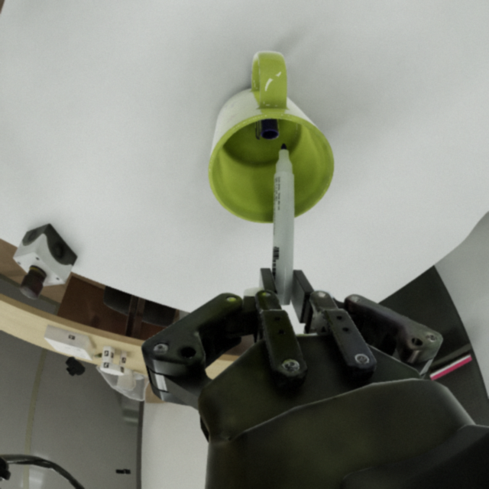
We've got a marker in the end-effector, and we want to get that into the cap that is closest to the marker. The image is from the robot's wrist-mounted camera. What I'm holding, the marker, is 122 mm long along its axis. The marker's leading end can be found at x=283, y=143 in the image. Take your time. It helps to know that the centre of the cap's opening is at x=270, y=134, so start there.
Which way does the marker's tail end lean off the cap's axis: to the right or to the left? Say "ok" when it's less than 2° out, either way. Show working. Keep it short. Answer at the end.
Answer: Leading end at x=283, y=143
50 mm back along its center line: x=284, y=202
If it were straight, that would be at x=288, y=203
The difference has a component of 4.6 px to the left
At about 1.38 px/mm, that's 4.6 / 1.38 = 3.3 mm
Its tail end leans asin(3.3 / 50) = 4° that way, so its leading end points to the right
So: left

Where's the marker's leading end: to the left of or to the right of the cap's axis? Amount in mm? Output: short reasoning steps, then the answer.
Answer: Leading end at x=283, y=143, cap at x=270, y=134
Gap along the axis ≈ 11.5 mm
Pushed straight in, it lands at x=282, y=131
Its miss has a component of 12.7 px to the right
Scale that way ≈ 1.22 px/mm
Offset = 12.7 / 1.22 = 10.4 mm
So: 10.4 mm right

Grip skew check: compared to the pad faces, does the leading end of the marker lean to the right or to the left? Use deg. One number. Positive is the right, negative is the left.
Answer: +1
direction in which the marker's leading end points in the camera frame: [0.05, -0.99, 0.14]
